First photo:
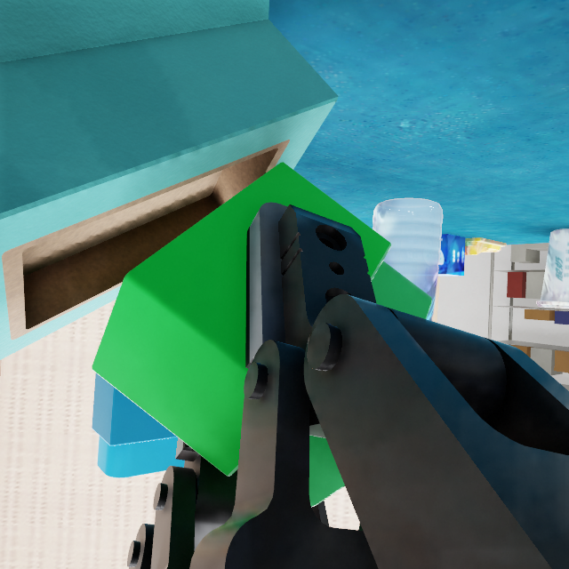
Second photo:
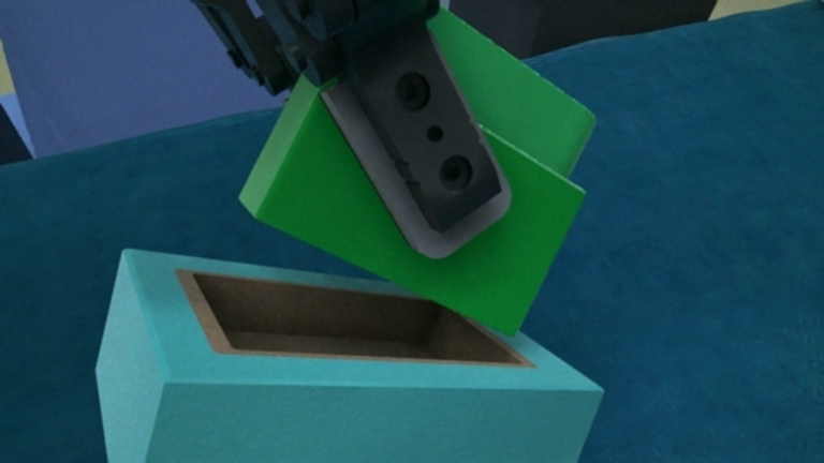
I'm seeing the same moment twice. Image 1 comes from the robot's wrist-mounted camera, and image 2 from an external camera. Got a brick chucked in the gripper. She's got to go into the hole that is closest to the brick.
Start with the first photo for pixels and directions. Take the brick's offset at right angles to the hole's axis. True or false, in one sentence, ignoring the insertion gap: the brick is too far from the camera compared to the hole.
False, it is not too far from the camera.
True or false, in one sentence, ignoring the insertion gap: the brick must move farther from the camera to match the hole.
True, it must move farther from the camera.
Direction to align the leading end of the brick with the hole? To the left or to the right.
left
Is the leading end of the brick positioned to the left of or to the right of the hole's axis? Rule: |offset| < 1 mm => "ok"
right
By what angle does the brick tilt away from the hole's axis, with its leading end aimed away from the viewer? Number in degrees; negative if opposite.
-4
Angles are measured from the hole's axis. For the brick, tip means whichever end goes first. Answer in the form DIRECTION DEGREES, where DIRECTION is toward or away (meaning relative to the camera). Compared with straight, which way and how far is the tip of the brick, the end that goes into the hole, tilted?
toward 4
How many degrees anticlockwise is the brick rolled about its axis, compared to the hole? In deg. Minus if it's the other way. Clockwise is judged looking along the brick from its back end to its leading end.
-11
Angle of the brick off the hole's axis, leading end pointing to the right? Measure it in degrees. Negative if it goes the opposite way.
-14
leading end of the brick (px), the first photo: [198, 252]
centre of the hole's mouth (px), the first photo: [159, 233]
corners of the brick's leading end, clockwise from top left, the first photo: [124, 274], [283, 160], [237, 240], [89, 370]
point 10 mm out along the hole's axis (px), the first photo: [184, 265]
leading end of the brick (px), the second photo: [374, 267]
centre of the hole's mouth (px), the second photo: [362, 319]
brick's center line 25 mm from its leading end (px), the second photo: [425, 166]
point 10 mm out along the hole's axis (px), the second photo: [375, 276]
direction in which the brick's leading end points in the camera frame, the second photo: [-0.45, 0.89, -0.01]
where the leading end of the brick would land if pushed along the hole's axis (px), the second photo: [361, 311]
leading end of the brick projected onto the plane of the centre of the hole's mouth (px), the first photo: [171, 218]
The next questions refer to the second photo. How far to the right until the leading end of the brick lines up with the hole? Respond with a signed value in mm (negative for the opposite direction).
0.8
